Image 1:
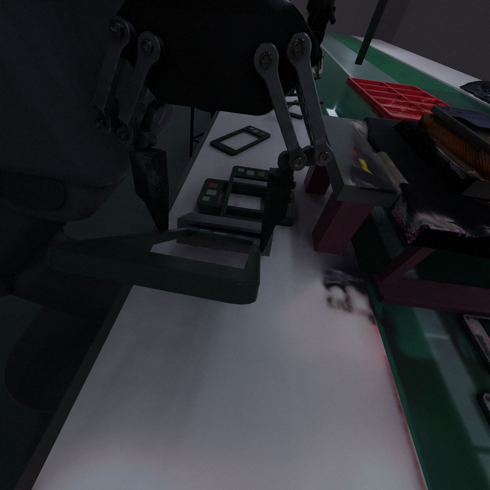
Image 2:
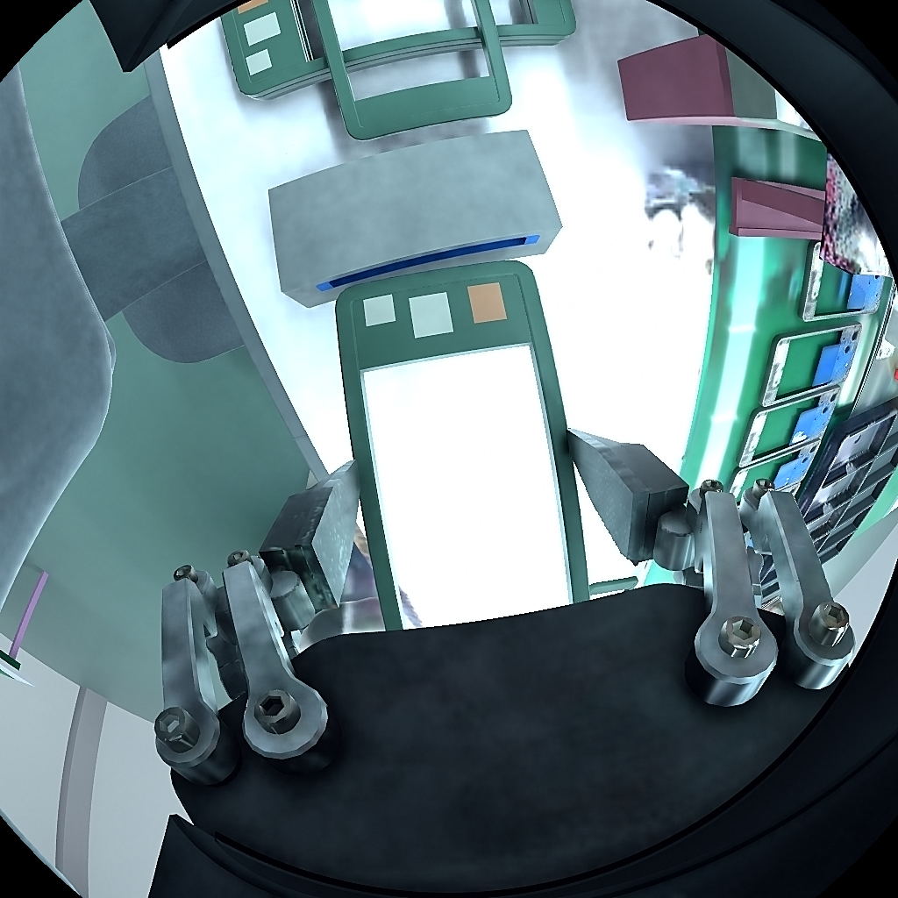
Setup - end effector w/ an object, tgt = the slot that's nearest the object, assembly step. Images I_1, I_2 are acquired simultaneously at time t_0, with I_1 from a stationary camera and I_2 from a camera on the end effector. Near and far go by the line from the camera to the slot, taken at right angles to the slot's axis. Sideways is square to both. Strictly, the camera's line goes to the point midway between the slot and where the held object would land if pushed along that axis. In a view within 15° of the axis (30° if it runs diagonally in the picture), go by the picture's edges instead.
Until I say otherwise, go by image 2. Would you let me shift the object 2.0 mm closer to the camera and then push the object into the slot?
No. Swing the object's rear end 3 degrees right and 9 degrees farther from the camera, pivoting on its leading end. Then make that move, and slide it straight in.
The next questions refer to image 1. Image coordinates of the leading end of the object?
(226, 235)
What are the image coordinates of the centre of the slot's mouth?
(226, 232)
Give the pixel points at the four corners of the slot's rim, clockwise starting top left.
(192, 224), (261, 234), (260, 240), (192, 231)
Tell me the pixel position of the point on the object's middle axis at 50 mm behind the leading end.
(216, 240)
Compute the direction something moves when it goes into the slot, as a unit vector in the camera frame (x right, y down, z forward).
[0.04, -0.29, 0.96]
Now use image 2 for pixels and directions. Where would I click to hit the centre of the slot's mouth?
(427, 258)
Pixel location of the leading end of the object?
(431, 273)
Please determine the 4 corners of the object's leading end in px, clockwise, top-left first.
(342, 286), (520, 257), (518, 266), (347, 293)
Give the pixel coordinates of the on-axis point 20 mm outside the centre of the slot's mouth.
(439, 306)
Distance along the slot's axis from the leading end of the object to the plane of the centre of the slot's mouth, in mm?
5.5 mm
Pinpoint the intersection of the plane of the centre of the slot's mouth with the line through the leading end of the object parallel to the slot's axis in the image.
(428, 260)
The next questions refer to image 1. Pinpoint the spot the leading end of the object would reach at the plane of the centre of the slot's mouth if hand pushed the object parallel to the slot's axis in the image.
(226, 234)
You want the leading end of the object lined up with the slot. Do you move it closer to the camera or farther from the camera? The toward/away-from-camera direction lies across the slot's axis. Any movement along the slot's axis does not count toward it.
Closer
